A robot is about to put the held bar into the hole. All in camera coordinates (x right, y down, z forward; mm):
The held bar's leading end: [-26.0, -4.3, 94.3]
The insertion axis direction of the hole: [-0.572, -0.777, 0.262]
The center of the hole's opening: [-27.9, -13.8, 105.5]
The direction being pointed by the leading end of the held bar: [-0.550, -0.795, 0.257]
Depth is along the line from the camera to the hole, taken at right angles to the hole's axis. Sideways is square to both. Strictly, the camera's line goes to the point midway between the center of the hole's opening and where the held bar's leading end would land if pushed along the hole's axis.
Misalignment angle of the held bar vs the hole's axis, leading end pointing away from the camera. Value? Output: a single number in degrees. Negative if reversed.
-1
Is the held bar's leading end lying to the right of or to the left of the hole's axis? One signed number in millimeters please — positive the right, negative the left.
-5.5
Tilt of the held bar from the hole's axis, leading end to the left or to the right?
Right
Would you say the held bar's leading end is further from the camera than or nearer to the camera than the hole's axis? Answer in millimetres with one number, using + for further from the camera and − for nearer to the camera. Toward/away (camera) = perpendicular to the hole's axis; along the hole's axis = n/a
-7.6
